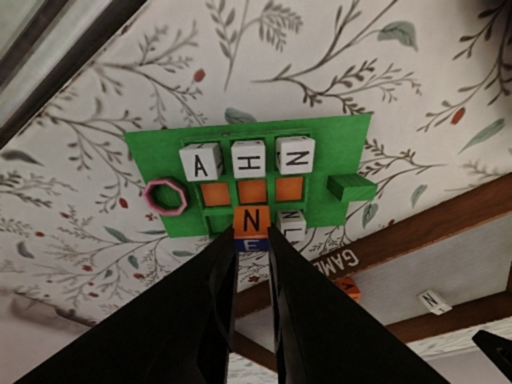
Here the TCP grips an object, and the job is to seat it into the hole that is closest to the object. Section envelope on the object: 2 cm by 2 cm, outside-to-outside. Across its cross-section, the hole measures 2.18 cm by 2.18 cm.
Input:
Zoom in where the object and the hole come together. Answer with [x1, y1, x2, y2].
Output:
[190, 150, 300, 260]
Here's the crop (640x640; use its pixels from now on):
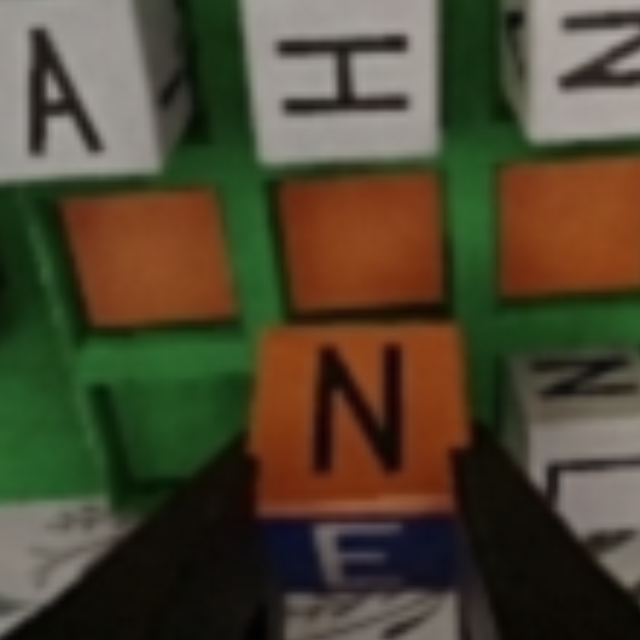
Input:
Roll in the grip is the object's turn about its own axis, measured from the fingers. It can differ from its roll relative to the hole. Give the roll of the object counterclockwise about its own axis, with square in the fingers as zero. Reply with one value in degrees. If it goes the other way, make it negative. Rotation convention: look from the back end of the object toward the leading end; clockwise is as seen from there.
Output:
-0.5
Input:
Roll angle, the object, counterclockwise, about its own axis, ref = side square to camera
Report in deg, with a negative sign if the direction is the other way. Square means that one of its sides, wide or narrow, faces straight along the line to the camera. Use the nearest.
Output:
3.2
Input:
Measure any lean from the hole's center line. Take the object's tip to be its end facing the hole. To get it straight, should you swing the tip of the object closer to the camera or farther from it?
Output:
farther
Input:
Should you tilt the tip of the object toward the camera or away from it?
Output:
away
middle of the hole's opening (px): [363, 257]
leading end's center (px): [365, 374]
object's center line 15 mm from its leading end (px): [363, 505]
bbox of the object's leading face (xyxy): [260, 316, 460, 423]
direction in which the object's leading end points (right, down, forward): [0.00, -0.74, 0.67]
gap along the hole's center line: 0.026 m
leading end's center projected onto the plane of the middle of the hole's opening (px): [363, 258]
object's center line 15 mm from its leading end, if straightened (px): [366, 470]
